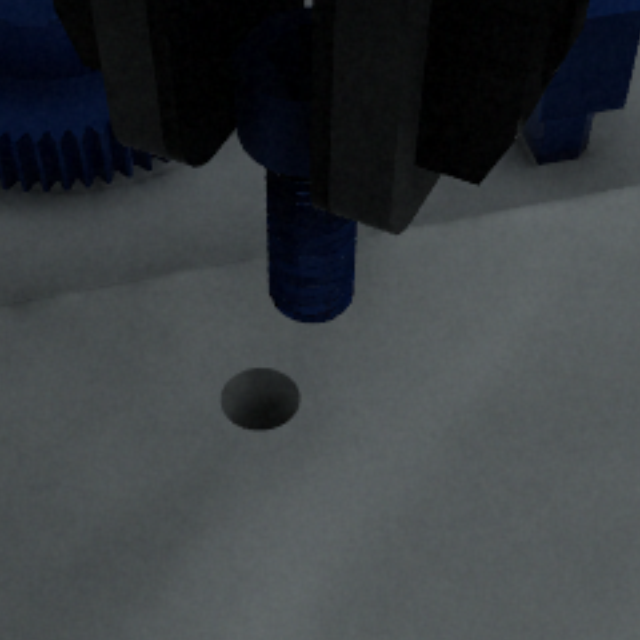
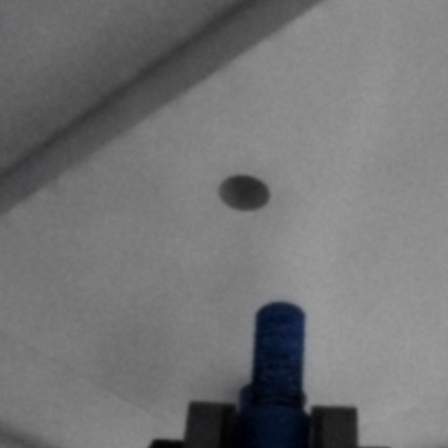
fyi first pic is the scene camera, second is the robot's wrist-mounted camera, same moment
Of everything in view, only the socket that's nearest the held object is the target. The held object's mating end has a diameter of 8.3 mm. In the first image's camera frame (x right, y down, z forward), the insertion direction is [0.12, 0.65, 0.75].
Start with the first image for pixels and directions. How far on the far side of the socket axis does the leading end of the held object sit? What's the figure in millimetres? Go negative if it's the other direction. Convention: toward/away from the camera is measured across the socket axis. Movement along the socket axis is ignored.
-5.9
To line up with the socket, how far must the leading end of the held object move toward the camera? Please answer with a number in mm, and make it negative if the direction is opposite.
-5.9
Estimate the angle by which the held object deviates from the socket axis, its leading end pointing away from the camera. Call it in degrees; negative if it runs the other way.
0
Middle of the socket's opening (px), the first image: [259, 397]
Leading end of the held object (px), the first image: [311, 292]
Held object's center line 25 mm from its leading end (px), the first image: [308, 88]
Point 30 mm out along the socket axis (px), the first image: [249, 208]
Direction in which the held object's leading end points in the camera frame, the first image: [0.12, 0.64, 0.75]
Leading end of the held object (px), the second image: [280, 314]
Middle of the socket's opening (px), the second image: [243, 194]
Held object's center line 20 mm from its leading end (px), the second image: [273, 420]
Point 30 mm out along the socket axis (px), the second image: [230, 334]
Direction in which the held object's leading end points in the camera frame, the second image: [0.05, -0.87, 0.50]
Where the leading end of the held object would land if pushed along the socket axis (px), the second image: [287, 205]
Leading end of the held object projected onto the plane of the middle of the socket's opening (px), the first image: [312, 437]
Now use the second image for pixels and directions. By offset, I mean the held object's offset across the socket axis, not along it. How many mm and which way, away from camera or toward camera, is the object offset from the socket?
1.9 mm away from the camera.
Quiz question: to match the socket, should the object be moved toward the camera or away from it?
Toward it
